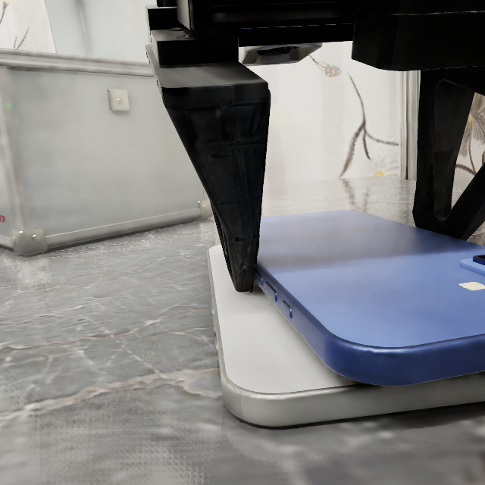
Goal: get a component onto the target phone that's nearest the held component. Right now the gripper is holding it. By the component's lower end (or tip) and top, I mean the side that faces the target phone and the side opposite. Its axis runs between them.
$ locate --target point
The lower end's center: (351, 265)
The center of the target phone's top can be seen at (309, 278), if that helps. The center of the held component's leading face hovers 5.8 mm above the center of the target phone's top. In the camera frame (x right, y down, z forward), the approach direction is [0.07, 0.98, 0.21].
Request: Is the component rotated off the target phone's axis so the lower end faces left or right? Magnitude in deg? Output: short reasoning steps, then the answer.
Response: Lower end at (351, 265)
10 mm back along its center line: (351, 237)
If it were straight, that would be at (351, 237)
The difference has a component of 0.1 px right
At about 3.04 px/mm, that's 0.1 / 3.04 = 0.0 mm
Its top leans asin(0.0 / 10) = 0° that way
Answer: 0°
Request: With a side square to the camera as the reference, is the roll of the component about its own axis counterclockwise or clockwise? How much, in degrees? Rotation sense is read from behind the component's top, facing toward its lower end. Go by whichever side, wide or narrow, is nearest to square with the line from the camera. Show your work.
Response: Across its lower end, its midline runs from (250, 278) to (444, 254)
Square to the camera, that would run from (250, 265) to (465, 266)
So it's rolled about 26° counterclockwise
Answer: Counterclockwise, 26°
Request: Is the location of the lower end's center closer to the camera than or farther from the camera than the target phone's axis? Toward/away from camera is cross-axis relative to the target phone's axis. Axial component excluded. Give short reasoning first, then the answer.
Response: Lower end at (351, 265), target phone at (309, 278)
Gap along the axis ≈ 5.8 mm
Pushed straight on, it lands at (351, 281)
Its miss has a component of 4.3 px closer to the camera
Scale that way ≈ 0.85 px/mm
Offset = 4.3 / 0.85 = 5.1 mm
Answer: Closer
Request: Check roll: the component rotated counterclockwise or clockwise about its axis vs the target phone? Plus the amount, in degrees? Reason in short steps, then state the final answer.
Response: Across its lower end, its midline runs from (250, 278) to (444, 254)
Matched to the target phone, that would run from (248, 275) to (450, 256)
So it's rolled about 6° counterclockwise
Answer: Counterclockwise, 6°
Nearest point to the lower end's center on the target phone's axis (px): (308, 262)
